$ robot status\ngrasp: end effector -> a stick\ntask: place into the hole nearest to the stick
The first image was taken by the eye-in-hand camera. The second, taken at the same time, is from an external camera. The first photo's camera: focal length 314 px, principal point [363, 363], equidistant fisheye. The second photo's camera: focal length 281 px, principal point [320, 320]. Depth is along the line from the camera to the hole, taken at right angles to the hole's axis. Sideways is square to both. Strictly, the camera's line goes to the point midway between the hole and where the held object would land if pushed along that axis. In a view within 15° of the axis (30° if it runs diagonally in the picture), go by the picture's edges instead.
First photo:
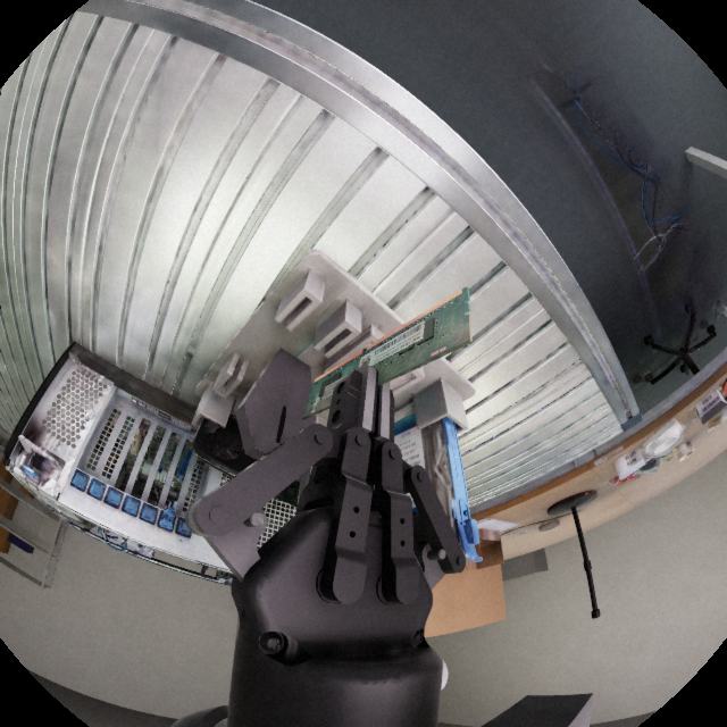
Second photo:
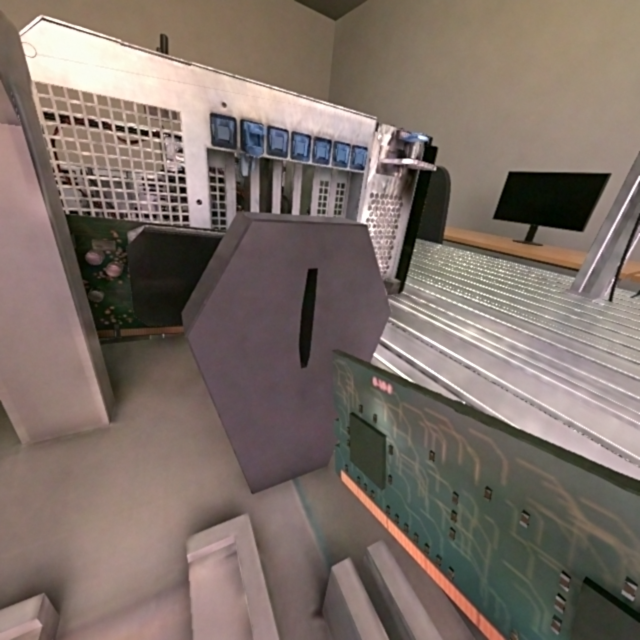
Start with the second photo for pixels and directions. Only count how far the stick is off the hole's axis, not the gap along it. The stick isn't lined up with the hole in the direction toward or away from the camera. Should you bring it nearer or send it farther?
Nearer
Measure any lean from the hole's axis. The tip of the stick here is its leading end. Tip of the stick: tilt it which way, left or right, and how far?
12.9° to the right
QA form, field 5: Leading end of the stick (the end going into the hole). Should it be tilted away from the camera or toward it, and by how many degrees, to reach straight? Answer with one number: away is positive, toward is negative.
-8.9°
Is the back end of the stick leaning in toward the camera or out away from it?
toward
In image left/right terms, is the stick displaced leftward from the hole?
Yes
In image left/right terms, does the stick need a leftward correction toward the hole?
No
